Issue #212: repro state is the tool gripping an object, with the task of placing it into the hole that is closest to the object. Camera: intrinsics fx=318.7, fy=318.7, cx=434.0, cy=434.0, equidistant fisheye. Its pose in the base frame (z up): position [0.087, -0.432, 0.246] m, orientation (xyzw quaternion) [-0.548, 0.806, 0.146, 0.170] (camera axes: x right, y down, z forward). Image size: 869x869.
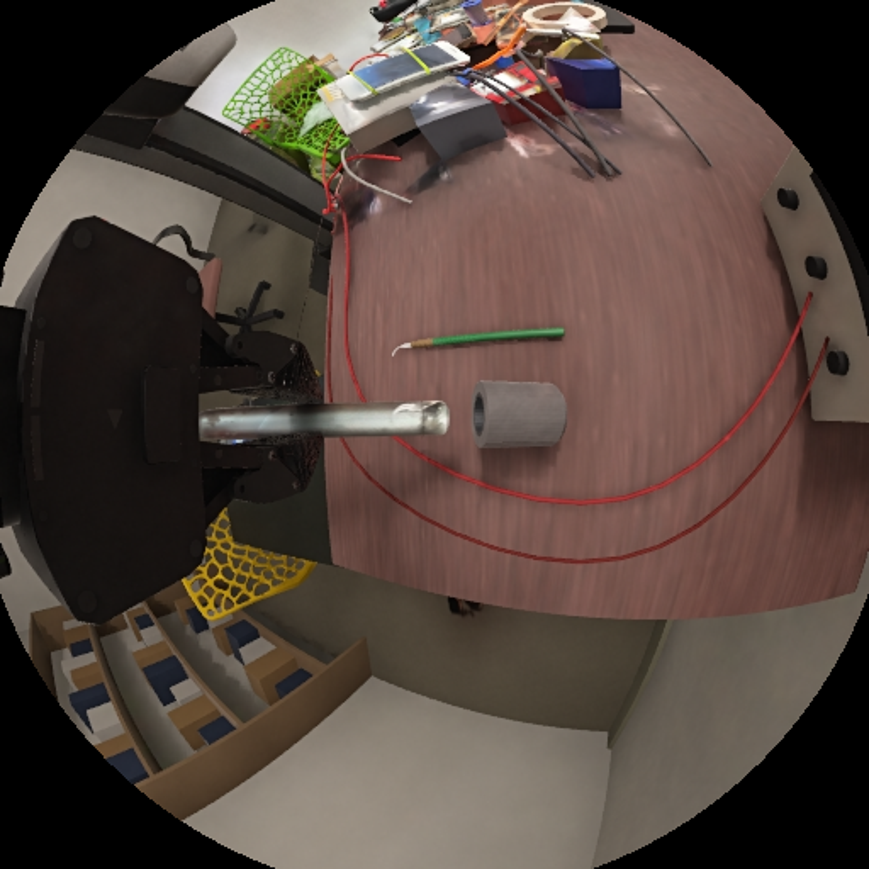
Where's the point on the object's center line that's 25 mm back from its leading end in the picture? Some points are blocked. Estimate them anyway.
(408, 418)

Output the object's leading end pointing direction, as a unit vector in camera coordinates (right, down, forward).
[0.99, -0.02, 0.14]

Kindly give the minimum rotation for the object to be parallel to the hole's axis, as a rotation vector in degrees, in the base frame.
[-1, 0, 0]

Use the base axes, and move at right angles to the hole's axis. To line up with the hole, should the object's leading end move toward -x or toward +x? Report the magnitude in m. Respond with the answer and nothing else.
0.0002 m -x

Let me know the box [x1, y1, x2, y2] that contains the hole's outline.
[474, 396, 483, 432]

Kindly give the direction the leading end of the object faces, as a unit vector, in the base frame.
[-0.30, -0.77, -0.56]

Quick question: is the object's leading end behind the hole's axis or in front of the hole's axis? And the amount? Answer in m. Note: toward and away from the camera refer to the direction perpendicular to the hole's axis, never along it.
Unclear from this view: somewhere between 0.0070 m behind and 0.0250 m behind. I'd look again from closer, or from another side.

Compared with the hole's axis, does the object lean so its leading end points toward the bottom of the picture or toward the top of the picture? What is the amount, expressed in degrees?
0.3° up

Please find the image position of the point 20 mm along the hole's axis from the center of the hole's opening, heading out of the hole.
(446, 414)

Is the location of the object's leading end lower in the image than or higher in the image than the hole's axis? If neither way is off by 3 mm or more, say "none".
none

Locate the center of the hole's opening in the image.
(478, 414)

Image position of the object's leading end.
(447, 418)

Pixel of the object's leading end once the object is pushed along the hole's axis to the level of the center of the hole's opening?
(474, 417)

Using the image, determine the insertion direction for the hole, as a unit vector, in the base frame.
[-0.31, -0.78, -0.54]

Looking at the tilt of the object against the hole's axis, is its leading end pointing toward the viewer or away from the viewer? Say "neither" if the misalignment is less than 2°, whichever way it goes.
neither
